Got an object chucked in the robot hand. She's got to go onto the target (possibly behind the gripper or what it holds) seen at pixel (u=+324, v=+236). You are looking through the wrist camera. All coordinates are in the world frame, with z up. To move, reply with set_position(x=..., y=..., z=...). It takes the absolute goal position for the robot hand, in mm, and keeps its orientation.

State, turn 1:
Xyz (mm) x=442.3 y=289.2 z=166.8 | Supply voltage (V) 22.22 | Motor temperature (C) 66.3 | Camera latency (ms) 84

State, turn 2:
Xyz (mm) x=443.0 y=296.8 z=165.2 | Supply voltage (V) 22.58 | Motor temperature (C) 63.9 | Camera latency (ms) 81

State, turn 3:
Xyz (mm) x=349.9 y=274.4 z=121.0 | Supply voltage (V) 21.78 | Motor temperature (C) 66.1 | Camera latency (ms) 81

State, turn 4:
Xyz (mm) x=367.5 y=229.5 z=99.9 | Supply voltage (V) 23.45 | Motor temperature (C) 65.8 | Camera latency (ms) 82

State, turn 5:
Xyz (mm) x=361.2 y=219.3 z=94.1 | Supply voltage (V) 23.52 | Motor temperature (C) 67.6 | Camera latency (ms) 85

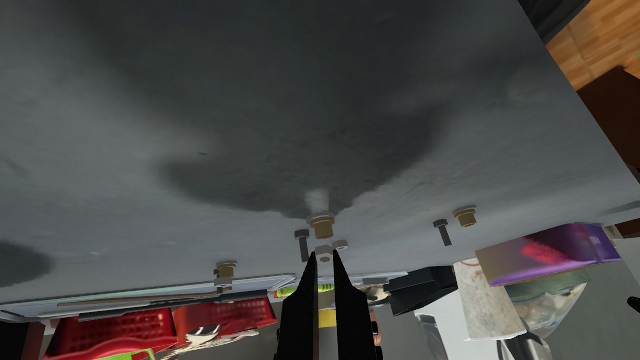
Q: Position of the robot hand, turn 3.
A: x=349.9 y=274.4 z=121.0
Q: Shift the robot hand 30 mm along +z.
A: set_position(x=361.2, y=219.3, z=124.1)
